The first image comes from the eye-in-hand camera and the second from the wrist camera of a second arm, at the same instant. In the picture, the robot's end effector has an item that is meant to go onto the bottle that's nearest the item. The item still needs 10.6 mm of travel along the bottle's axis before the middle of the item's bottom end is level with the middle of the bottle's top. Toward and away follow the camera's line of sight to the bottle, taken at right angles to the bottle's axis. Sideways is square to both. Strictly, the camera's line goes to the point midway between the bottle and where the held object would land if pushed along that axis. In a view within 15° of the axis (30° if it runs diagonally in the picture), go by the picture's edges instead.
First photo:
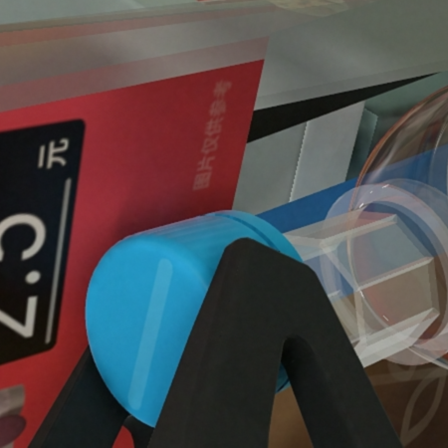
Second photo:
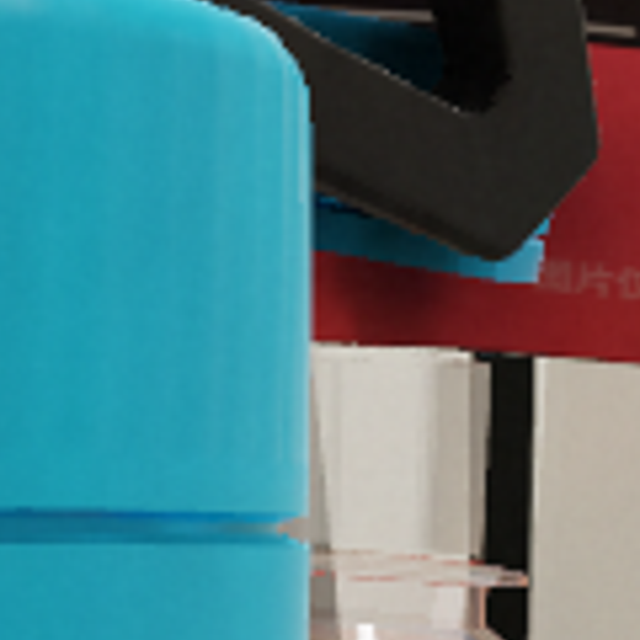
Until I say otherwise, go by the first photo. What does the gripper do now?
Swing the item's back end 13.0° farther from the camera, pivoting on its leading end. Shift the item 4.2 mm down in the image and 3.4 mm closer to the camera. Then push it straight on.
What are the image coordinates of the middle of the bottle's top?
(310, 305)
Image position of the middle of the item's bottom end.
(238, 303)
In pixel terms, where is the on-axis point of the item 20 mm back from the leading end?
(152, 335)
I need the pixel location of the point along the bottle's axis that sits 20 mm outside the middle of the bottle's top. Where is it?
(213, 343)
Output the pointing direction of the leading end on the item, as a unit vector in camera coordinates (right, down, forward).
[0.68, -0.12, 0.72]
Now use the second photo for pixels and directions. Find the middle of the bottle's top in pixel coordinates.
(326, 351)
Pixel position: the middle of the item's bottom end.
(342, 240)
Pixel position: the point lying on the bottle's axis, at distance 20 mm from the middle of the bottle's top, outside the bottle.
(330, 129)
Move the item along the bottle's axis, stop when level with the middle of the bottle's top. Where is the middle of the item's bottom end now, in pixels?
(340, 355)
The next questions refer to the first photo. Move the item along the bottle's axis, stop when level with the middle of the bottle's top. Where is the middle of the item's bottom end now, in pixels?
(287, 285)
